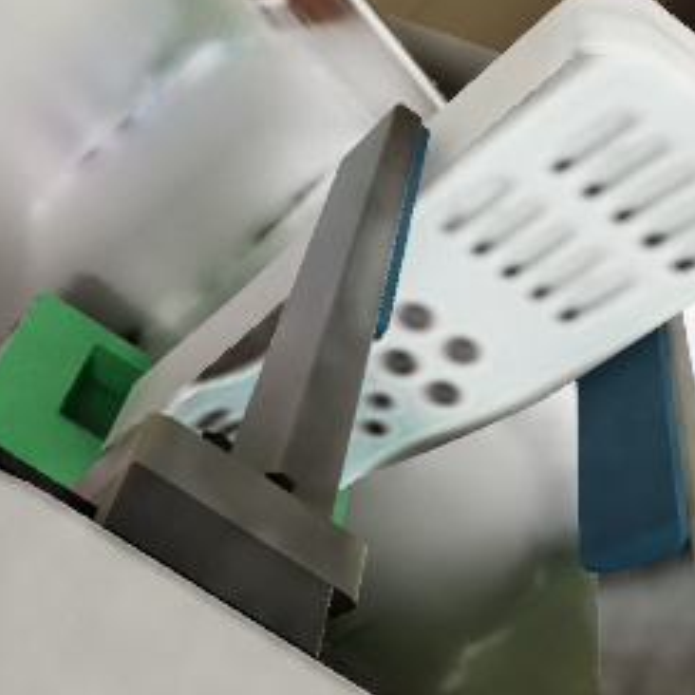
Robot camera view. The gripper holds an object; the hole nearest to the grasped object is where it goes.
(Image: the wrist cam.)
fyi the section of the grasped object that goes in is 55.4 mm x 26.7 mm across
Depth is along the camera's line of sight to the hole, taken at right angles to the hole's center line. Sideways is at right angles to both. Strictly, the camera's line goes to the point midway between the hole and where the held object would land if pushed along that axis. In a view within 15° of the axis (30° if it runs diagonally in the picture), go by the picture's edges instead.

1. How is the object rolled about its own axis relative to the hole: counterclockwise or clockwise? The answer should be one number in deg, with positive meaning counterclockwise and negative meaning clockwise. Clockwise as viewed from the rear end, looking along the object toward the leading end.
0
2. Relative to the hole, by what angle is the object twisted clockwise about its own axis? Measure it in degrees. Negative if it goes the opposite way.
0
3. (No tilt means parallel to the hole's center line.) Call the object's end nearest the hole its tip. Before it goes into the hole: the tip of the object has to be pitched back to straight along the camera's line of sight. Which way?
Away from the lens
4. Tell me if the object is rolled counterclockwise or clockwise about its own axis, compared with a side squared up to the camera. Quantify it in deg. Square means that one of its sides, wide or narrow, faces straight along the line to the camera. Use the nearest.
Counterclockwise, 31°
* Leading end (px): [193, 467]
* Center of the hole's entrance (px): [154, 424]
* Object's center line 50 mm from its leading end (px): [293, 397]
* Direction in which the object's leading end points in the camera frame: [-0.54, 0.58, 0.61]
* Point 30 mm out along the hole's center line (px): [202, 381]
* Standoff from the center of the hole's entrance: 6 mm
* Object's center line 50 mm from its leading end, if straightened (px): [287, 396]
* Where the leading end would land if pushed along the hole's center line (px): [184, 475]
